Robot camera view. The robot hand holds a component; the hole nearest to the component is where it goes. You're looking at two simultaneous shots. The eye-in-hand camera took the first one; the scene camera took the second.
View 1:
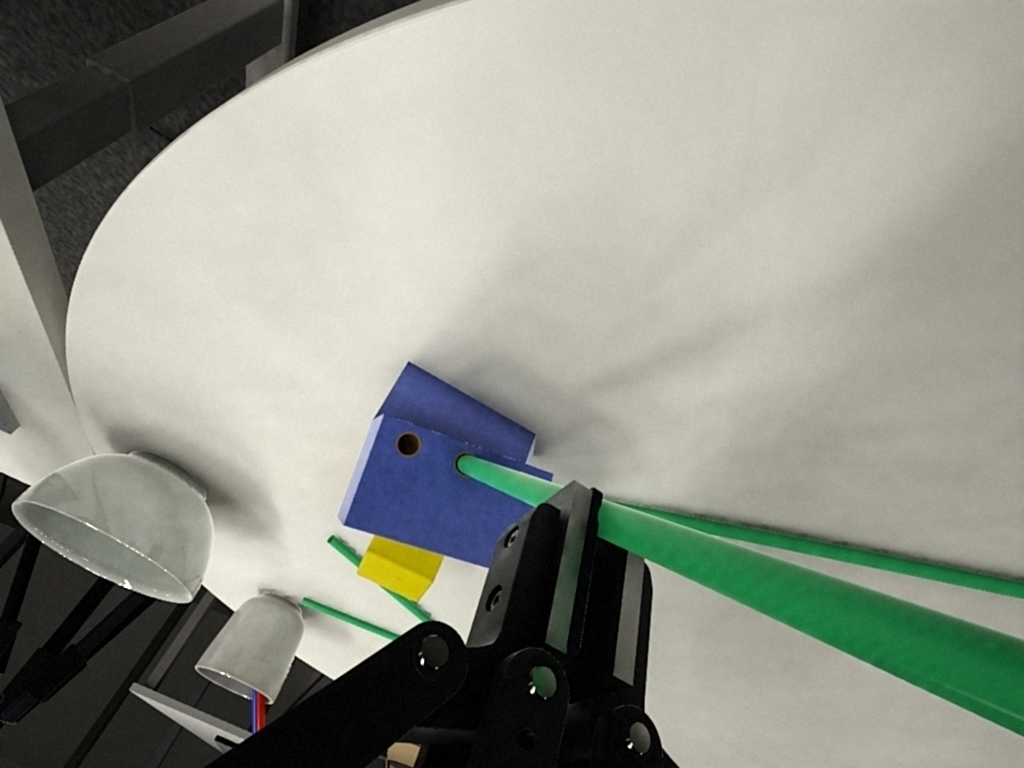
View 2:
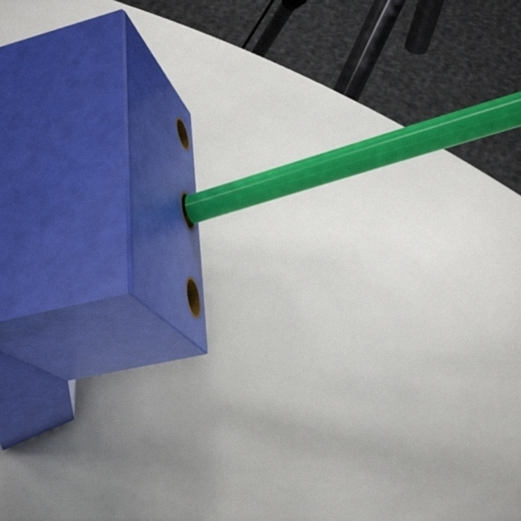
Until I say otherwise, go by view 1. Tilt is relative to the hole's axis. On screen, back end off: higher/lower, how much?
Lower, 5°
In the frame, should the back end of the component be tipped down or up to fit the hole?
up
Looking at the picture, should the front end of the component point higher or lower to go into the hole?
lower
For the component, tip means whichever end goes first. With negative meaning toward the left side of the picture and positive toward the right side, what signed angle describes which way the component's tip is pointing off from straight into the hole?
+2°
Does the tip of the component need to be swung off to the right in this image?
No.
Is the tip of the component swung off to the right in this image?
Yes.
